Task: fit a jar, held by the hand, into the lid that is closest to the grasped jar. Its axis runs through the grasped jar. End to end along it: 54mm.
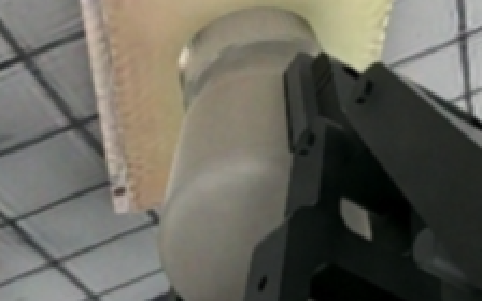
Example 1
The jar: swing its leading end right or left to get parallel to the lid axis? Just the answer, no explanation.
Left
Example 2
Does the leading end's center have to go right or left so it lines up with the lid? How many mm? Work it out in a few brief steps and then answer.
Leading end at (266, 117), lid at (258, 89)
Gap along the axis ≈ 10.8 mm
Pushed straight in, it lands at (256, 89)
Its miss has a component of 1.3 px left
Scale that way ≈ 3.24 px/mm
Offset = 1.3 / 3.24 = 0.4 mm
Final answer: 0.4 mm right
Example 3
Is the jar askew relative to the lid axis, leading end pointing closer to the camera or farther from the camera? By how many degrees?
24° farther
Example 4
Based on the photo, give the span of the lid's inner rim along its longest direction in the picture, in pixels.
137
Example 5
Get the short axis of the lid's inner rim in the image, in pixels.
86
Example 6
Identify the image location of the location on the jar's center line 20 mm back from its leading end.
(265, 158)
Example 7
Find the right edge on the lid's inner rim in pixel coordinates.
(323, 66)
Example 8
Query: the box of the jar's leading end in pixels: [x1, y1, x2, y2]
[196, 54, 336, 177]
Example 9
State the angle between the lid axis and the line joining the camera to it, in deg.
52
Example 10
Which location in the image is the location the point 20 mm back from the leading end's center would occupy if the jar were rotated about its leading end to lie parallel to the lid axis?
(285, 176)
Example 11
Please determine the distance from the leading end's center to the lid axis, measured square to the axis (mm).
0.4
